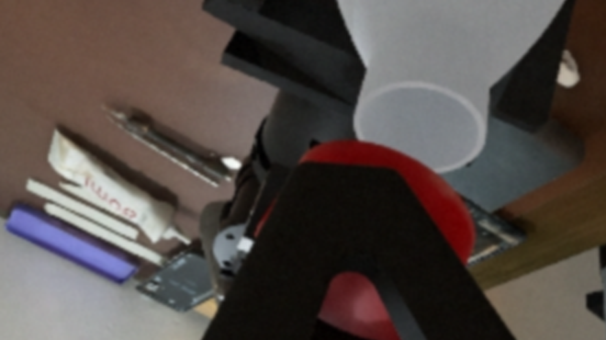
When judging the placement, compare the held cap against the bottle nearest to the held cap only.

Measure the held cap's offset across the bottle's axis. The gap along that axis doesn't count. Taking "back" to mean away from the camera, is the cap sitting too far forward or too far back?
too far forward

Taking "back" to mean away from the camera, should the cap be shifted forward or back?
back

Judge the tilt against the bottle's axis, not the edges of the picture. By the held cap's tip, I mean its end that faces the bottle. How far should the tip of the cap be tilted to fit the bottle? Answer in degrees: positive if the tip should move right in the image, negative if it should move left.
-12°

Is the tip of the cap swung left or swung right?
It's swung right.

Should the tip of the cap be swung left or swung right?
It should be swung left.

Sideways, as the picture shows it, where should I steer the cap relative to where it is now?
Further right

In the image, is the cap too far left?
Yes
